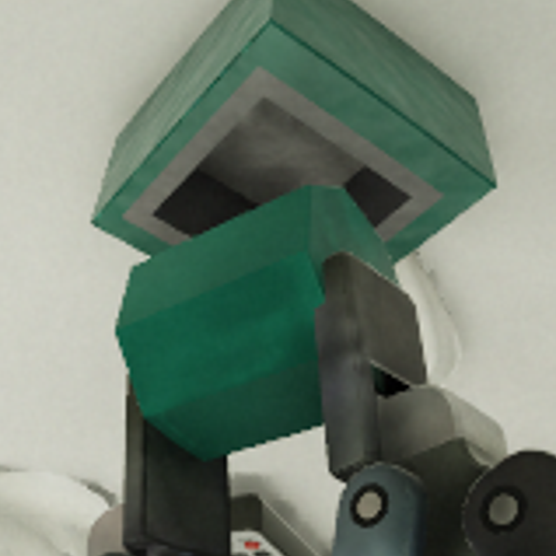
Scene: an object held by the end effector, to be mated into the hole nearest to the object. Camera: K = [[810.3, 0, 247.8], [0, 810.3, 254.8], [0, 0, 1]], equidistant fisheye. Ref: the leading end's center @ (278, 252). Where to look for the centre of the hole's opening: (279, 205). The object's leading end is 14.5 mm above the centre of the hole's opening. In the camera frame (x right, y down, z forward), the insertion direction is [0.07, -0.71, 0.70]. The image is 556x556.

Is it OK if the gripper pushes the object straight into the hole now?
No. Twist the object 19° counterclockwise, as seen from its tail end. Then guide it straight in.
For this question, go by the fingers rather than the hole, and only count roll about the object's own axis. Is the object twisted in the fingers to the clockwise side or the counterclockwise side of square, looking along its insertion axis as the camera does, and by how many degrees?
the clockwise side, 7 degrees
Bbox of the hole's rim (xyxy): [151, 96, 412, 294]
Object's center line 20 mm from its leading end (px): (271, 327)
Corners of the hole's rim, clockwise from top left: (263, 96), (412, 197), (291, 294), (151, 214)
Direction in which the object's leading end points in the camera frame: [0.09, -0.69, 0.72]
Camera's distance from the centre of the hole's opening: 17.4 cm
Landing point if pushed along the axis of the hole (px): (280, 204)
